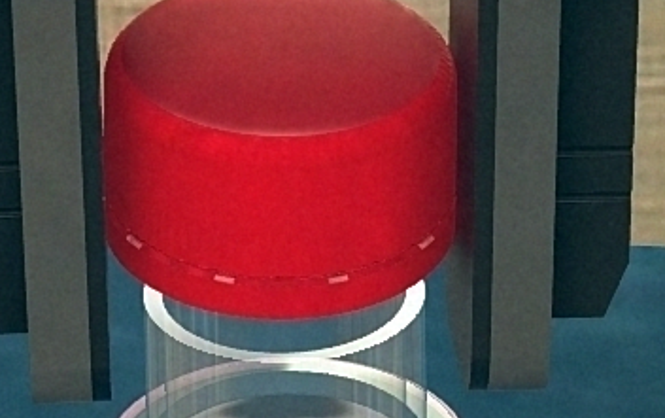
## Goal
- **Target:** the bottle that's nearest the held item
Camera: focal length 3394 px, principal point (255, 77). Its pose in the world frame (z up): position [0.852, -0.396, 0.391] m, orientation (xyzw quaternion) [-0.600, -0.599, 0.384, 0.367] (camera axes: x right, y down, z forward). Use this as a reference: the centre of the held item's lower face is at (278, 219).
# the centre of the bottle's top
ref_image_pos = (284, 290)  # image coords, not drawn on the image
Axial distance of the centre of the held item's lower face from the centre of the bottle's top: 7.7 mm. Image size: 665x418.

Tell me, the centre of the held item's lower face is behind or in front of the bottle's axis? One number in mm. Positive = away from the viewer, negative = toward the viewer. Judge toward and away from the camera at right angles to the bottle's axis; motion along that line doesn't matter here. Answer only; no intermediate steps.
-1
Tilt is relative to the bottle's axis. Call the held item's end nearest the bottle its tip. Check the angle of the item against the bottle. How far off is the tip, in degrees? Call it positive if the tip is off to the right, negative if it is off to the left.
-2°
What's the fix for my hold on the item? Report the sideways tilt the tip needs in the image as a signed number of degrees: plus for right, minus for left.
2°
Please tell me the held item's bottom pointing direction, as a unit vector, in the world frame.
[-0.09, -0.03, -1.00]
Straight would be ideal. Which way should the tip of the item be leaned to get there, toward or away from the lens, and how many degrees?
Toward the lens, 5°
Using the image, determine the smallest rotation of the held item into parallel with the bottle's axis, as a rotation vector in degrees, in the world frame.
[2, -5, 0]
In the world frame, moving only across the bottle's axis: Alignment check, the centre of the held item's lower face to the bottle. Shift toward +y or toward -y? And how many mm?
0 mm
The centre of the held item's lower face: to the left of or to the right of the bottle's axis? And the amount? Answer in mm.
0 mm
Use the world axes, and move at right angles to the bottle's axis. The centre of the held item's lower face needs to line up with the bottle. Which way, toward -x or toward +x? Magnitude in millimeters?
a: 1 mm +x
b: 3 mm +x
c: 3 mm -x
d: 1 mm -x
d
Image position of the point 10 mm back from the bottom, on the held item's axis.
(279, 121)
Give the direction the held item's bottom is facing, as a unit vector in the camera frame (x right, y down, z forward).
[-0.01, 0.86, 0.51]
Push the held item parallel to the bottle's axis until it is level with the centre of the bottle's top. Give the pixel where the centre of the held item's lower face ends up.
(280, 297)
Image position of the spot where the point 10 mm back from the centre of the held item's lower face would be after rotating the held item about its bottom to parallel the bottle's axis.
(276, 116)
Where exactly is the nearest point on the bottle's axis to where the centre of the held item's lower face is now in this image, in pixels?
(282, 213)
